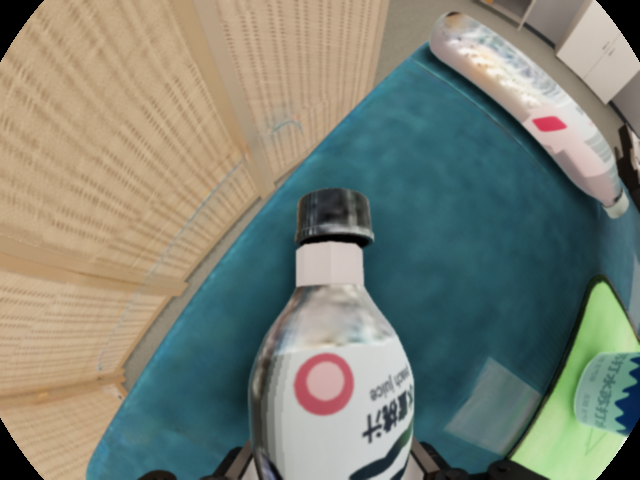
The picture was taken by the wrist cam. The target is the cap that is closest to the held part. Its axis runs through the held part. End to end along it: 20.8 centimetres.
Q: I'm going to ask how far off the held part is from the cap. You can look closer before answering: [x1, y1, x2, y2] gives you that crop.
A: [190, 170, 490, 470]
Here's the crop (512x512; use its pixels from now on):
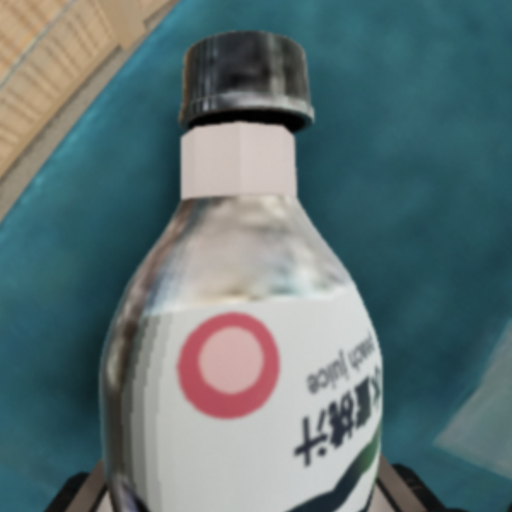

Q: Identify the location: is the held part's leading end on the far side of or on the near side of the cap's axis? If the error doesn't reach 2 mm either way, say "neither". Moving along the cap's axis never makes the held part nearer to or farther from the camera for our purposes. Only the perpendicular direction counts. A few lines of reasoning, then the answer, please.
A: Leading end at (237, 136), cap at (246, 125)
Gap along the axis ≈ 2.5 mm
Pushed straight in, it lands at (237, 127)
Its miss has a component of 0.8 px to the far side
Scale that way ≈ 1.01 px/mm
Offset = 0.8 / 1.01 = 0.8 mm
Final answer: neither

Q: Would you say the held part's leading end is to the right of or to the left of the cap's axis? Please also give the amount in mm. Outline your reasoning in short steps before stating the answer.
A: Leading end at (237, 136), cap at (246, 125)
Gap along the axis ≈ 2.5 mm
Pushed straight in, it lands at (237, 127)
Its miss has a component of 9.1 px left
Scale that way ≈ 4.02 px/mm
Offset = 9.1 / 4.02 = 2.3 mm
Final answer: 2.3 mm left

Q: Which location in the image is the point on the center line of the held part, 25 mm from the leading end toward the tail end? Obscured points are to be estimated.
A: (239, 238)

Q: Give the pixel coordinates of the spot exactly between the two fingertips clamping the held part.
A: (240, 492)

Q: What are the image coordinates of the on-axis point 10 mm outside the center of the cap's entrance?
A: (247, 165)

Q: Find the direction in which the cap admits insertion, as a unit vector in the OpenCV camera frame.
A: [-0.01, -0.96, 0.27]

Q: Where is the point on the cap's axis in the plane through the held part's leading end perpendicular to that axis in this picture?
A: (246, 135)
